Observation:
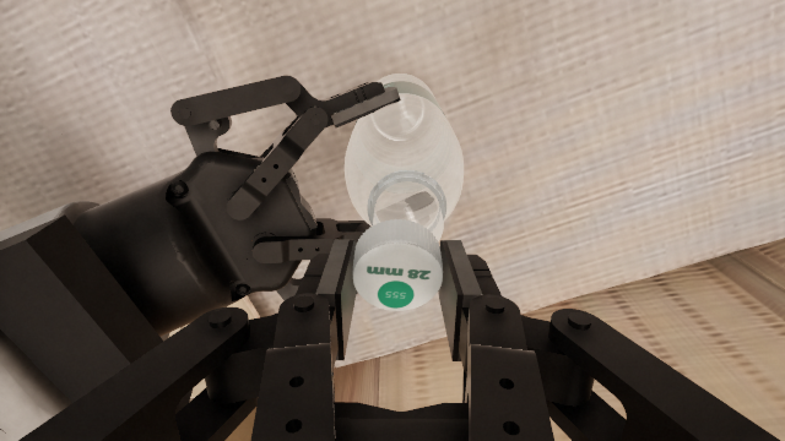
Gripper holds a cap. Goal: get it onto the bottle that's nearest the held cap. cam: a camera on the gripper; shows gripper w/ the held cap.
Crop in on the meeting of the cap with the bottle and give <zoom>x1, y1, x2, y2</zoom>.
<zoom>310, 170, 490, 350</zoom>
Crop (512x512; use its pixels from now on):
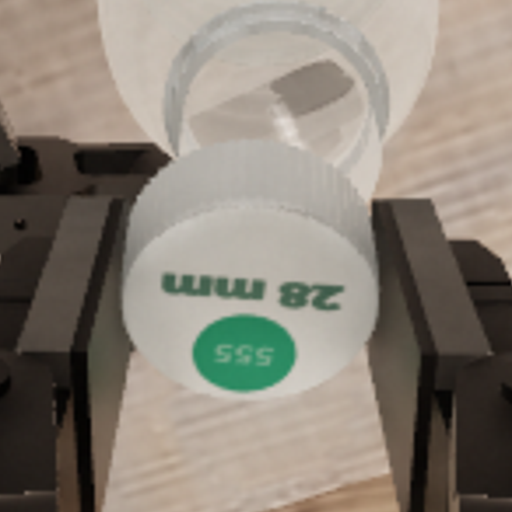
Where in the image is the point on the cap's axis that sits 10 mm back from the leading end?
[250, 292]
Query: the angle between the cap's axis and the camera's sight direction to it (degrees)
37 degrees
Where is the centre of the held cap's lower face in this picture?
[249, 241]
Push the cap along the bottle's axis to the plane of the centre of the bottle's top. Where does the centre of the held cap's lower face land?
[248, 213]
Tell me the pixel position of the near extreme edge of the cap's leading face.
[243, 137]
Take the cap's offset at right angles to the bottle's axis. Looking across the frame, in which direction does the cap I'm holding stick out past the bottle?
To the left.
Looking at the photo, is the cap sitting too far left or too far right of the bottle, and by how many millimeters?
Too far left, 4 mm
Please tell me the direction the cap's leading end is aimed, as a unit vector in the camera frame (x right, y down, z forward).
[0.00, -0.53, 0.85]
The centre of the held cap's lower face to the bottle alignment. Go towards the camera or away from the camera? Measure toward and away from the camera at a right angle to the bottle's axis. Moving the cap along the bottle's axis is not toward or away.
towards
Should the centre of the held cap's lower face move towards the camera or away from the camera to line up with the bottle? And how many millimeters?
towards, 8 mm
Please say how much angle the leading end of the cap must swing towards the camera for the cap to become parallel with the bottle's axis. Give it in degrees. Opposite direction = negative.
-7
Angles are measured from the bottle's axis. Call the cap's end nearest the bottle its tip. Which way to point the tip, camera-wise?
Away from the camera.
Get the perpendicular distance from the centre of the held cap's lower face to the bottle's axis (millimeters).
9 mm
